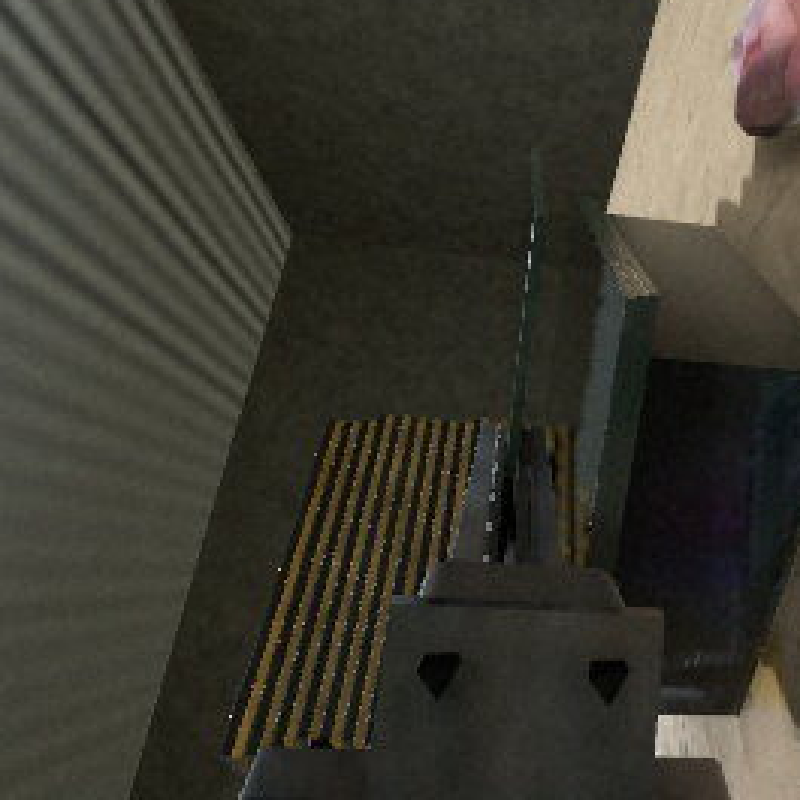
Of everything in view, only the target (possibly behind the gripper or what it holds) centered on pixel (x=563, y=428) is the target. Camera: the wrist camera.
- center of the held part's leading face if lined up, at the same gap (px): x=511, y=424
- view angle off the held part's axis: 88.4°
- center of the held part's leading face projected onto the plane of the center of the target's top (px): x=570, y=385
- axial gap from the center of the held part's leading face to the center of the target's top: 0.0205 m

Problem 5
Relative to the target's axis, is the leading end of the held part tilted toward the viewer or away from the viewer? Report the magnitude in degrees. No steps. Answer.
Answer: toward, 0.4°
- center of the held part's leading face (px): x=516, y=381

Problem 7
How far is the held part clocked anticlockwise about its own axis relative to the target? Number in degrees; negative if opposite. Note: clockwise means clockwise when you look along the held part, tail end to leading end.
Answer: -1.4
